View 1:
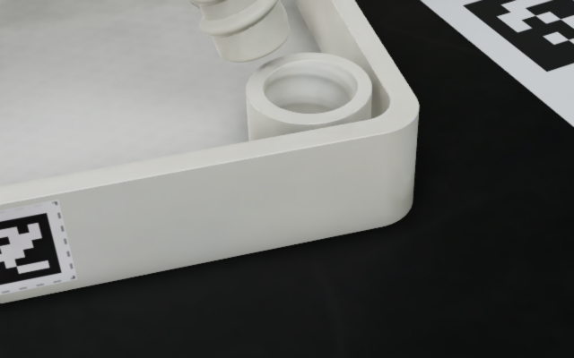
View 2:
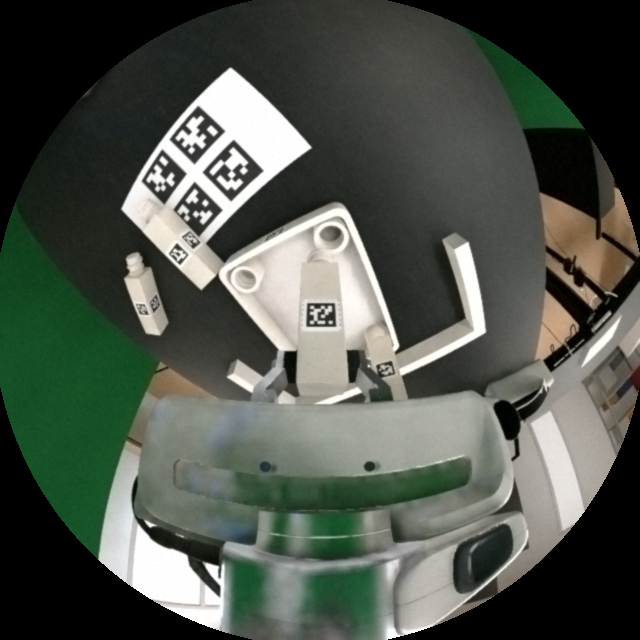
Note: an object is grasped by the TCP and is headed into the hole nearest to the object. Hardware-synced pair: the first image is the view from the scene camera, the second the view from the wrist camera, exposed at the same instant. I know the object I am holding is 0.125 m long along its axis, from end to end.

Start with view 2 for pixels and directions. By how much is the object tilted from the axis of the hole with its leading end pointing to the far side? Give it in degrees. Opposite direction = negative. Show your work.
Leading end at (319, 255)
50 mm back along its center line: (320, 296)
If it were straight, that would be at (320, 282)
The difference has a component of 15.1 px to the far side
At about 1.08 px/mm, that's 15.1 / 1.08 = 14.0 mm
Its tail end leans asin(14.0 / 50) = 16° that way, so its leading end points to the near side
Answer: -16
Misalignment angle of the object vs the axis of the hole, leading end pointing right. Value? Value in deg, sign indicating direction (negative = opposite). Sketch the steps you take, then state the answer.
Leading end at (319, 255)
50 mm back along its center line: (320, 296)
If it were straight, that would be at (320, 282)
The difference has a component of 1.8 px left
At about 1.29 px/mm, that's 1.8 / 1.29 = 1.4 mm
Its tail end leans asin(1.4 / 50) = 2° that way, so its leading end points right
Answer: 2
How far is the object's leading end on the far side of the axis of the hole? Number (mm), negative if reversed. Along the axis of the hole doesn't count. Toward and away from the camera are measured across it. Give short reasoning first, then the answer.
View 2: leading end at (319, 255), hole at (331, 237)
View 1: leading end at (255, 43), hole at (310, 86)
Let g be the gap along the axis, d the offset away from view 2's camera, and s the offset to the right in view 2
s ≈ -12.3 mm
In view 2 it looks 15.3 mm out along the axis: 0.33 g + 0.94 d + 0.08 s = 15.3
In view 1 it looks 11.7 mm out along the axis: 0.83 g + 0.05 d - 0.56 s = 11.7
Solving: g = 4.9 mm, d = 15.6 mm
Answer: 15.6
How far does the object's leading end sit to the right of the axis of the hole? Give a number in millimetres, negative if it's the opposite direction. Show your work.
Leading end at (319, 255), hole at (331, 237)
Gap along the axis ≈ 4.8 mm
Pushed straight in, it lands at (319, 254)
Its miss has a component of 13.1 px left
Scale that way ≈ 1.06 px/mm
Offset = 13.1 / 1.06 = 12.4 mm
Answer: -12.4
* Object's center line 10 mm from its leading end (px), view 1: (243, 11)
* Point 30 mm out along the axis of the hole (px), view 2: (333, 249)
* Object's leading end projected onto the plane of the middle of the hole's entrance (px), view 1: (256, 58)
